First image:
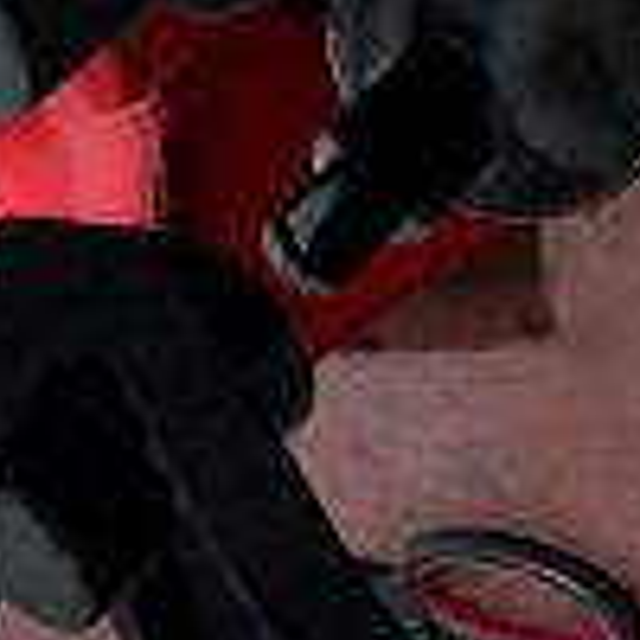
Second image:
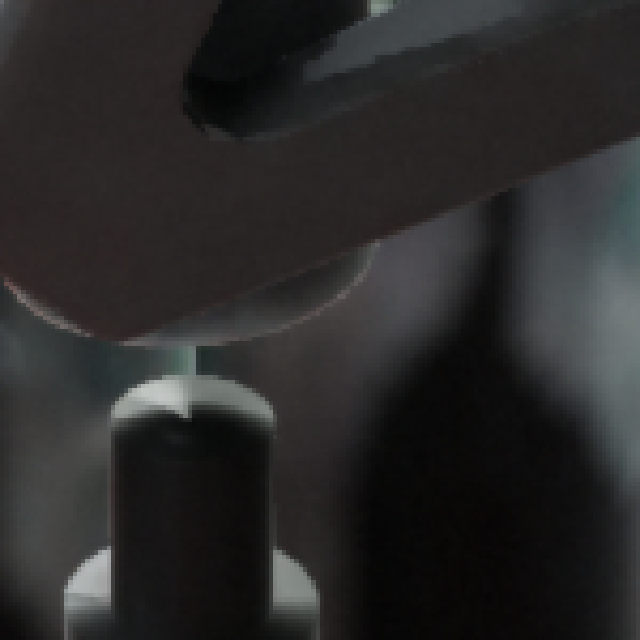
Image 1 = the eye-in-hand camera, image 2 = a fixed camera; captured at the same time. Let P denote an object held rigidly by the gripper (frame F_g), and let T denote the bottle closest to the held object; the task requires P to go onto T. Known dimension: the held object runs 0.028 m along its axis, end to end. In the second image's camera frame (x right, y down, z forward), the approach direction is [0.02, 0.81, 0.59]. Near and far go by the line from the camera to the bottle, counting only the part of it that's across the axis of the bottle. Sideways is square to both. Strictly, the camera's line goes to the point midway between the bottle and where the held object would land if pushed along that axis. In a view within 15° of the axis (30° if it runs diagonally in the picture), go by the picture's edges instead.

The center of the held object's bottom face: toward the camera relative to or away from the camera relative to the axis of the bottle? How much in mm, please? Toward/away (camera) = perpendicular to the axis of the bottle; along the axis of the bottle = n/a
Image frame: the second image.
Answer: 0.3 mm toward
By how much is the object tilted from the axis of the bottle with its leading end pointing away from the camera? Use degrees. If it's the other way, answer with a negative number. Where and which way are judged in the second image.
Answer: 0
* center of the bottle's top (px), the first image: (302, 256)
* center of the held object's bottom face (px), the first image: (224, 332)
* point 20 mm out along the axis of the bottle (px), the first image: (169, 392)
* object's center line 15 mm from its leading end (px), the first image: (110, 433)
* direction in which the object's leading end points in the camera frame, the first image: [0.68, -0.52, 0.52]
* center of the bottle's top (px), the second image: (192, 421)
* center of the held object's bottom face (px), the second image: (188, 245)
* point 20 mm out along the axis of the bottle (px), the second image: (193, 108)
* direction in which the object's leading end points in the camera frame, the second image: [0.08, 0.81, 0.58]
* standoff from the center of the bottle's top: 11.6 mm
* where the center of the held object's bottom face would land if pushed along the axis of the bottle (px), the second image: (187, 424)
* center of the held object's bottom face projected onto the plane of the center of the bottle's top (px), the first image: (299, 256)
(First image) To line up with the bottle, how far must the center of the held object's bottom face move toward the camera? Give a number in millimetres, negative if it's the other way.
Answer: 0.3
